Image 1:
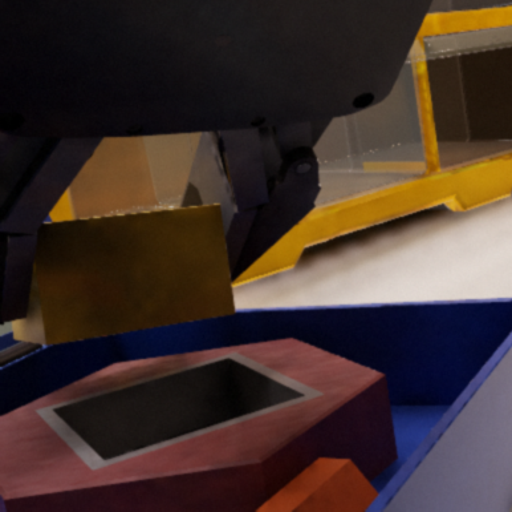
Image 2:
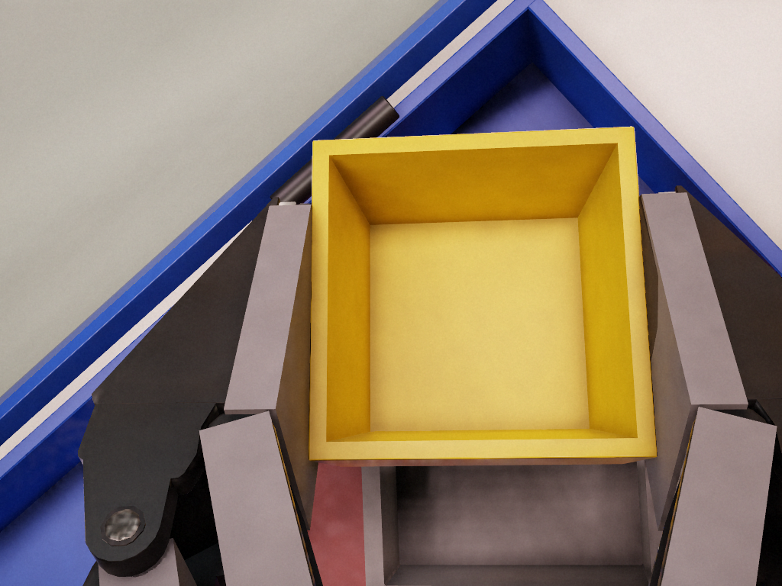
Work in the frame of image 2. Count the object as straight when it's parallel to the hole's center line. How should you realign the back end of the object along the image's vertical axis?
Tilt it down

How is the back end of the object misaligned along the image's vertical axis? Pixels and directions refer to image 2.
Tilted up

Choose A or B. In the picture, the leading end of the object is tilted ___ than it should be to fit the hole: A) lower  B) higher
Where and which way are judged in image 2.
A

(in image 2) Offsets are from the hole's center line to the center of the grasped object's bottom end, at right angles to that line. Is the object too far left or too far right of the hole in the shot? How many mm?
Left, 4 mm

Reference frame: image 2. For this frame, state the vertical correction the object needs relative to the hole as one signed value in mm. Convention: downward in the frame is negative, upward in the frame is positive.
-23 mm

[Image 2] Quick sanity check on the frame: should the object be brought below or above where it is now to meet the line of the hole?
Below

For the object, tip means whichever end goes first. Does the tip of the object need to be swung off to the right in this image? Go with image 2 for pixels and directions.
Yes.

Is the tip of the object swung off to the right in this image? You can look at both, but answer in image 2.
No.

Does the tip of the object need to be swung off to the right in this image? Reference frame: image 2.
Yes.
